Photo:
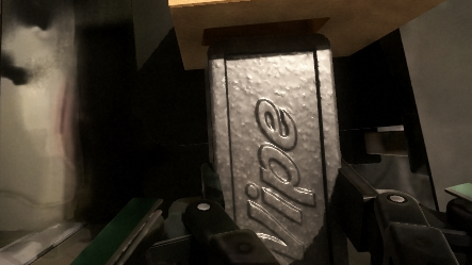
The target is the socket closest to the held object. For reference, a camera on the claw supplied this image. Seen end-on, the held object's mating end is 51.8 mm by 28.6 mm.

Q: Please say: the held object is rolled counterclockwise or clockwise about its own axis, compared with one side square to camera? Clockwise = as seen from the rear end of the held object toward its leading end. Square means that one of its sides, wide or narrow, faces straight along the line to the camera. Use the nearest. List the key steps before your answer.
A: Across its leading end, its midline runs from x=210, y=44 to x=314, y=38
Square to the camera, that would run from x=210, y=47 to x=316, y=36
So it's rolled about 10° clockwise
Answer: clockwise
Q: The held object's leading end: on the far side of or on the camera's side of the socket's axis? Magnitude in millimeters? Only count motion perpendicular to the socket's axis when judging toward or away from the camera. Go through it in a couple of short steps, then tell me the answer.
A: Leading end at x=261, y=41, socket at x=261, y=33
Gap along the axis ≈ 3.3 mm
Pushed straight in, it lands at x=261, y=34
Its miss has a component of 1.4 px away from the camera
Scale that way ≈ 0.59 px/mm
Offset = 1.4 / 0.59 = 2.4 mm
Answer: far side, 2.4 mm
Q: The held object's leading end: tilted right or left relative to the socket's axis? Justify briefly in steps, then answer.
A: Leading end at x=261, y=41
50 mm back along its center line: x=269, y=155
If it were straight, that would be at x=273, y=155
The difference has a component of 3.1 px left
At about 2.38 px/mm, that's 3.1 / 2.38 = 1.3 mm
Its rear end leans asin(1.3 / 50) = 1° that way, so its leading end points right
Answer: right
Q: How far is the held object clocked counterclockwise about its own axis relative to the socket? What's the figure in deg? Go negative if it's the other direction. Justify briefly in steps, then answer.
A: Across its leading end, its midline runs from x=210, y=44 to x=314, y=38
Matched to the socket, that would run from x=210, y=44 to x=314, y=38
So it's rolled about 0°
Answer: 0
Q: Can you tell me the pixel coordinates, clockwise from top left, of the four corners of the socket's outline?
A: x=201, y=28, x=333, y=16, x=311, y=36, x=201, y=46
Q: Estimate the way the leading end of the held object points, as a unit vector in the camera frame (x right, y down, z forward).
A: [-0.05, -0.99, 0.10]
